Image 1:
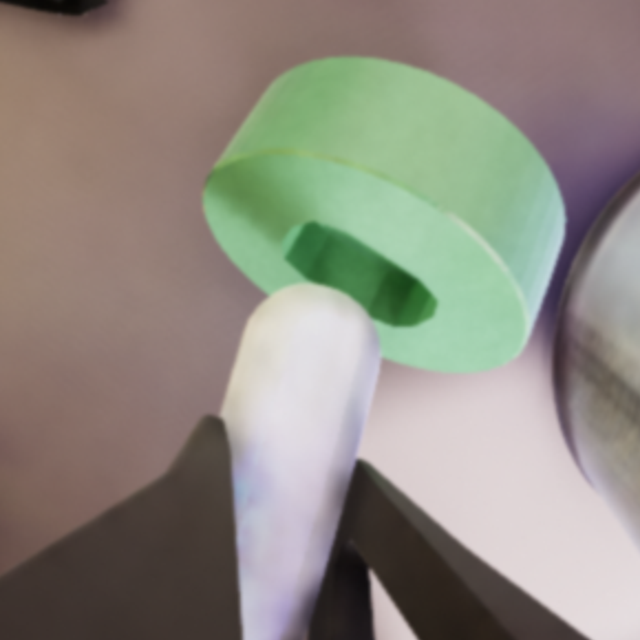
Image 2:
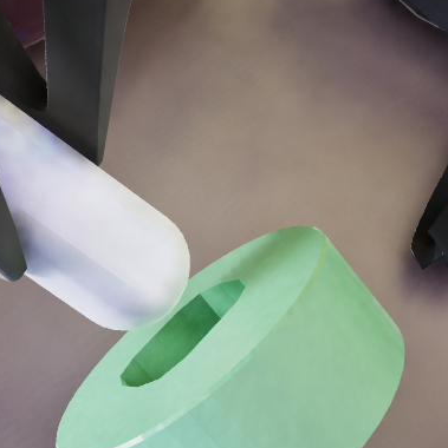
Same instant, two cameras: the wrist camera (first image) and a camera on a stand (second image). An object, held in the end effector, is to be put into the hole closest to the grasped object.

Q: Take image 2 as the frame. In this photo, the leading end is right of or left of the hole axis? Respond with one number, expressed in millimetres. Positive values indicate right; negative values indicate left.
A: 2.7
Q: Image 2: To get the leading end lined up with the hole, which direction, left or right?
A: Left
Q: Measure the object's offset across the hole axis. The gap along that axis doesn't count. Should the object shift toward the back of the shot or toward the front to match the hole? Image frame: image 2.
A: Toward the front
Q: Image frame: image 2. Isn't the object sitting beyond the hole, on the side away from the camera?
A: Yes
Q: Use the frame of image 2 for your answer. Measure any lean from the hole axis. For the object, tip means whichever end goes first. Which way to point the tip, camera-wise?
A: Toward the camera.
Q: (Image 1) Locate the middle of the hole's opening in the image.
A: (357, 278)
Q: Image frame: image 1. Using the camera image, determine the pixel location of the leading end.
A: (326, 291)
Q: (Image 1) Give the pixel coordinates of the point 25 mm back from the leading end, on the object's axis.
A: (288, 433)
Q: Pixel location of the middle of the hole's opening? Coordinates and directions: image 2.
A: (181, 331)
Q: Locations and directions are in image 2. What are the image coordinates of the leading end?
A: (174, 300)
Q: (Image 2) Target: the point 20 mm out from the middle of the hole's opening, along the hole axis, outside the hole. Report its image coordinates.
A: (111, 249)
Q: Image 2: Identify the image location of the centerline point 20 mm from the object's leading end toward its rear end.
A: (87, 238)
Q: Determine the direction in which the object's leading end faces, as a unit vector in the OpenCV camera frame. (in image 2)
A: [0.80, 0.58, 0.15]
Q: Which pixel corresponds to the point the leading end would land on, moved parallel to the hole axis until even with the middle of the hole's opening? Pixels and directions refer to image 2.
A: (190, 319)
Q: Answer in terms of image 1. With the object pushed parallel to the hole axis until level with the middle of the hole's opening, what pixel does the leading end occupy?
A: (338, 269)
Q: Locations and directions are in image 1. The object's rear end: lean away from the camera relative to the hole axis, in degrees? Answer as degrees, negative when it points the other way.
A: 6
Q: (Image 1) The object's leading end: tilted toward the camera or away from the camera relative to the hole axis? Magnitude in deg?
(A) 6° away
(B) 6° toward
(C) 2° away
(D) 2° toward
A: B
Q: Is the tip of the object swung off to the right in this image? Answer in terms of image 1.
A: No.
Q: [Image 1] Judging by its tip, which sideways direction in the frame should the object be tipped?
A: Right
